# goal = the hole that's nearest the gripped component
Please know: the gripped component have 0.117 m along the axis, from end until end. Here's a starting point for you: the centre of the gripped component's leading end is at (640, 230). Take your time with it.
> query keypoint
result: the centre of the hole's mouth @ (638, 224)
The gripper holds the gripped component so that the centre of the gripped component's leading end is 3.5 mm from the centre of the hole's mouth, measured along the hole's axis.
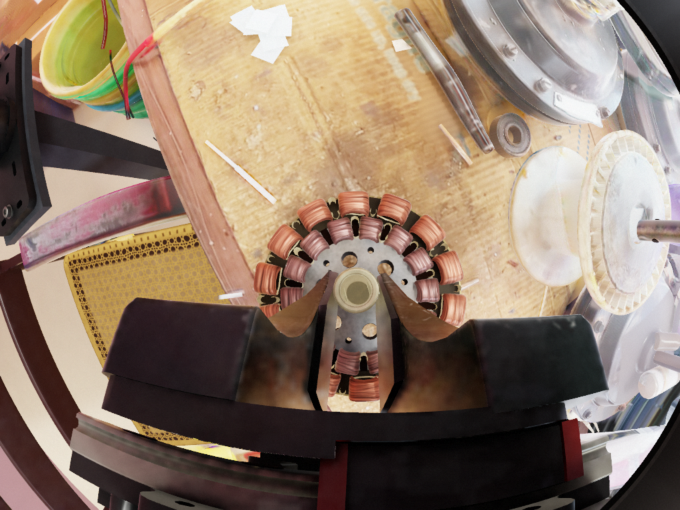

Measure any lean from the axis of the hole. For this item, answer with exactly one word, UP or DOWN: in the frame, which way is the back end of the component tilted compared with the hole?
UP
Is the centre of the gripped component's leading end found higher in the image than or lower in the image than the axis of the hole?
lower
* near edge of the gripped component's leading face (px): (636, 229)
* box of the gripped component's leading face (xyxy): [636, 219, 644, 240]
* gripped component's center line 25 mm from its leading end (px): (670, 231)
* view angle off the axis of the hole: 59.6 degrees
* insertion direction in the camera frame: [-0.07, -0.15, 0.99]
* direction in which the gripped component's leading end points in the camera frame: [-0.11, -0.08, 0.99]
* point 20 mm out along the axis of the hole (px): (661, 226)
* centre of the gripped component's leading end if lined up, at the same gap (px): (642, 224)
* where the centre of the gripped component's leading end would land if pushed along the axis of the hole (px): (636, 229)
